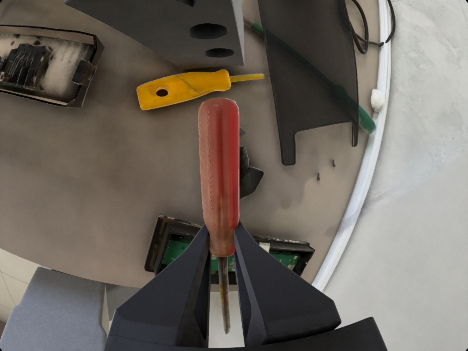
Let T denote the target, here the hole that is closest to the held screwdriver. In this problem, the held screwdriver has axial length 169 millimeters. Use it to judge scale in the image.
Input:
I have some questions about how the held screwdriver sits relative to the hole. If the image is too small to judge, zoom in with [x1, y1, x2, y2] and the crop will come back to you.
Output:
[120, 0, 380, 260]
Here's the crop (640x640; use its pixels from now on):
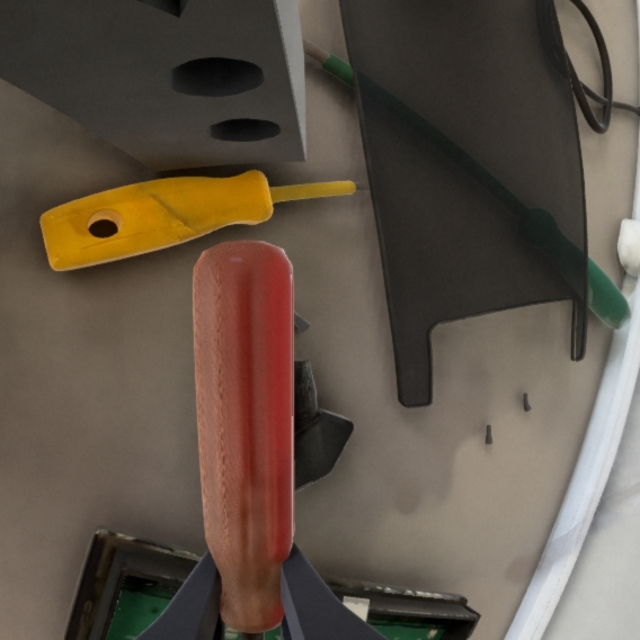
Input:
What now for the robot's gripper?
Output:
Shift the held screwdriver 5.2 mm left and 4.7 mm away from the camera. Then slide it straight in.
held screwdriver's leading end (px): (243, 240)
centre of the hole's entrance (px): (214, 78)
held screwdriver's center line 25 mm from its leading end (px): (245, 377)
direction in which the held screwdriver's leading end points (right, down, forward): [-0.01, -0.96, -0.28]
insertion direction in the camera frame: [-0.01, -0.96, -0.27]
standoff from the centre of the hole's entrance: 34.1 mm
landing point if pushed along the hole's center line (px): (242, 68)
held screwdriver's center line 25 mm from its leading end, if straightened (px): (245, 377)
